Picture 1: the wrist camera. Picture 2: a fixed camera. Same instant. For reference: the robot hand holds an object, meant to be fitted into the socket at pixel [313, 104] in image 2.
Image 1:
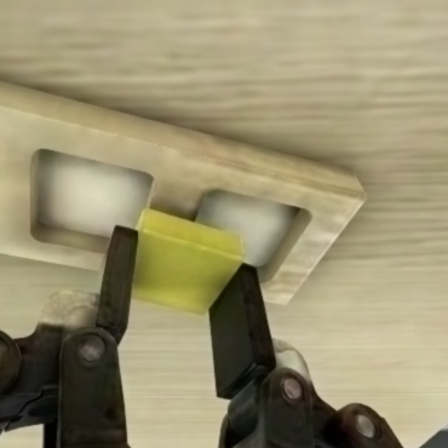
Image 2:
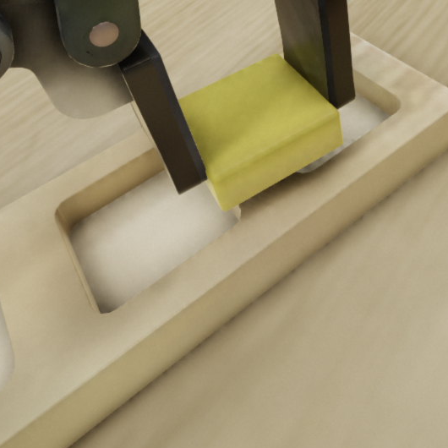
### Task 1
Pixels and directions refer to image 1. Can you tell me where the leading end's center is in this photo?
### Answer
[176, 253]

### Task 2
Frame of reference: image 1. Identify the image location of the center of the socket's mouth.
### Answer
[241, 242]

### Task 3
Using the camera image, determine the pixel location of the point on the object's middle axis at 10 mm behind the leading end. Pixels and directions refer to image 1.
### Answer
[176, 276]

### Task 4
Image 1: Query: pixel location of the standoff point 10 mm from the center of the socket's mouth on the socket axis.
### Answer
[245, 263]

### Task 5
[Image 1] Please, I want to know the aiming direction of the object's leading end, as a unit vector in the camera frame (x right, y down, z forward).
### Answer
[0.01, -0.72, 0.70]

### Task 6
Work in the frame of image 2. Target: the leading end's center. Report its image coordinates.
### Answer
[257, 140]

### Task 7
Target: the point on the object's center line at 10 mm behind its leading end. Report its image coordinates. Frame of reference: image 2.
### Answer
[249, 110]

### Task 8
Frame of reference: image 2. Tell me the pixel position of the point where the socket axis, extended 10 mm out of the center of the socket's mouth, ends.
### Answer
[308, 76]

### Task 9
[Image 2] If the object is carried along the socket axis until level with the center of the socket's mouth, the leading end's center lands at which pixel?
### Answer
[261, 156]

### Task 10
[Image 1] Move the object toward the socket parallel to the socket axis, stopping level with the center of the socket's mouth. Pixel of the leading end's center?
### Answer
[176, 241]

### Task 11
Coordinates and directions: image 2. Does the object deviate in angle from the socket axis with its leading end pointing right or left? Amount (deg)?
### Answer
0.1 deg left

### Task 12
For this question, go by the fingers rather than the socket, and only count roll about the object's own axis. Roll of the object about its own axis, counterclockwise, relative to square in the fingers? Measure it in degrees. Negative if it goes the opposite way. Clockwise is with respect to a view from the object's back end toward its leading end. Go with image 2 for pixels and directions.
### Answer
-0.1

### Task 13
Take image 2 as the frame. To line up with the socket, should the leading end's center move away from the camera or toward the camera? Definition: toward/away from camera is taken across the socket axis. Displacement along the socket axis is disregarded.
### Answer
Away

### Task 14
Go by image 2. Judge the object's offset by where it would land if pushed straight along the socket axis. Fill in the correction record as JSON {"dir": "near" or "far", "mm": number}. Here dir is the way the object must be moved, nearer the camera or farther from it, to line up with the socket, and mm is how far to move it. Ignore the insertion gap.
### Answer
{"dir": "far", "mm": 15}

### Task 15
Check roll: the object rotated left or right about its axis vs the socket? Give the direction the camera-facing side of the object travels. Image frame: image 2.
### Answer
Left

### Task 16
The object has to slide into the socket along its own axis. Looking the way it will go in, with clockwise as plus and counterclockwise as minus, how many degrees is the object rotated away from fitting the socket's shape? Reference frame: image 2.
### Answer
+5.8°
